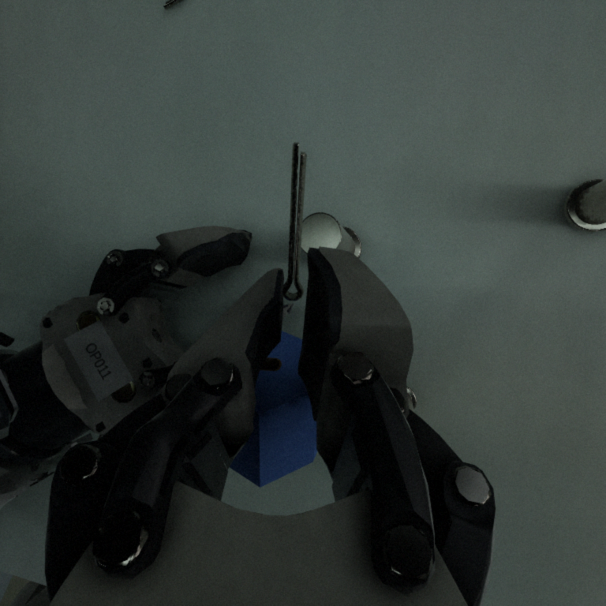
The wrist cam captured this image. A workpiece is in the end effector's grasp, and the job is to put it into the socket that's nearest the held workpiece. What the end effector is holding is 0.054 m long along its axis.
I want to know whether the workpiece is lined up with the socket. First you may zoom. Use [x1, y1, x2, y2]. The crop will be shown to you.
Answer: [190, 180, 410, 400]
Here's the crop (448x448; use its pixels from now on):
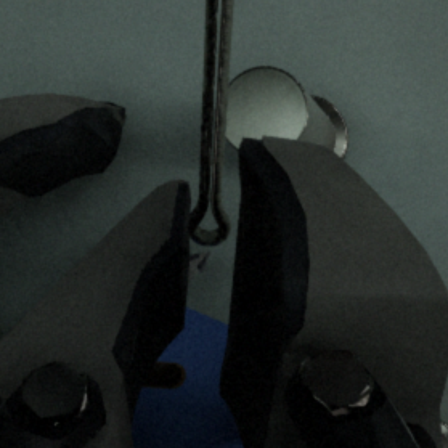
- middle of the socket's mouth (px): (155, 374)
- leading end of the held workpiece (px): (207, 244)
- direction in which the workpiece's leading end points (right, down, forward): [-0.06, 0.79, 0.60]
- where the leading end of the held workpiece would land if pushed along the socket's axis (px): (201, 375)

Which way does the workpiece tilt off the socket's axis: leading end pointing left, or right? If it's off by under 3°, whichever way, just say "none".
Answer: none

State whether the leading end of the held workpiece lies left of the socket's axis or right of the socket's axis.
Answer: right

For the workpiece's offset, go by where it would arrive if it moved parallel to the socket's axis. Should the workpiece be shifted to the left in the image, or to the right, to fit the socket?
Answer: It should be shifted to the left.

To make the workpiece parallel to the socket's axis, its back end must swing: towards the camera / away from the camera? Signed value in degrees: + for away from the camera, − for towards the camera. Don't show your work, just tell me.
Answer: 4

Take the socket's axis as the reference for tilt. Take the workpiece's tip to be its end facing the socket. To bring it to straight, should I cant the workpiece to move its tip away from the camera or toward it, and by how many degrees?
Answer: Tip toward the camera, 4°
